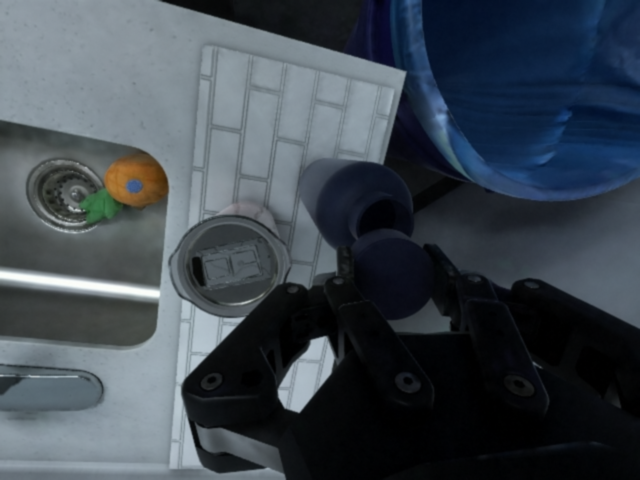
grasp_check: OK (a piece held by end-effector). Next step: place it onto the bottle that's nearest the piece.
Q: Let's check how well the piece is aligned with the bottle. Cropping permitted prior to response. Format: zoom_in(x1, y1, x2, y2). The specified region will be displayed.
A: zoom_in(270, 150, 460, 340)
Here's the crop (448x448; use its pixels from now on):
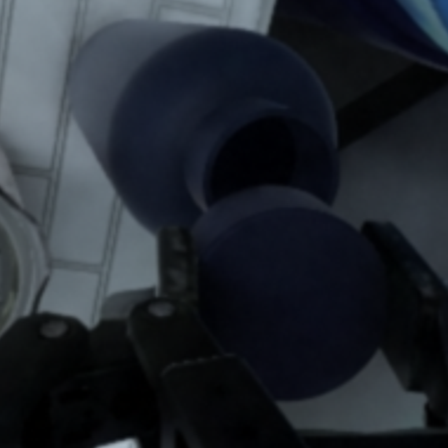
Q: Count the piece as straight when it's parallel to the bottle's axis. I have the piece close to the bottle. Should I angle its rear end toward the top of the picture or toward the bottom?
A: Bottom
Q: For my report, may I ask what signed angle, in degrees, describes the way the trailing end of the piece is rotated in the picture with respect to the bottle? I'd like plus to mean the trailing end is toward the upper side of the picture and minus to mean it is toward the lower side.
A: +3°
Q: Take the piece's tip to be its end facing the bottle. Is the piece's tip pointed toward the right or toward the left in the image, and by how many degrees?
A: Toward the right, 10°
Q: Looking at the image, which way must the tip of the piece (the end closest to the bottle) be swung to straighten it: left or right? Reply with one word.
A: left
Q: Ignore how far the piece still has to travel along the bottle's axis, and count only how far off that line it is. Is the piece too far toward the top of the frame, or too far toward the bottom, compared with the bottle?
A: Too far toward the bottom
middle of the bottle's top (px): [272, 179]
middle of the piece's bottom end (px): [266, 270]
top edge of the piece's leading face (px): [270, 184]
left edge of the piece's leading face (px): [178, 270]
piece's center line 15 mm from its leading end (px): [277, 290]
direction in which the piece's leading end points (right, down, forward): [0.03, -0.21, 0.98]
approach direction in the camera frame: [-0.14, -0.27, 0.95]
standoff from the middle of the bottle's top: 14.5 mm
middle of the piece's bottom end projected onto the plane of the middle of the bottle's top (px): [247, 251]
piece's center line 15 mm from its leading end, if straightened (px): [288, 293]
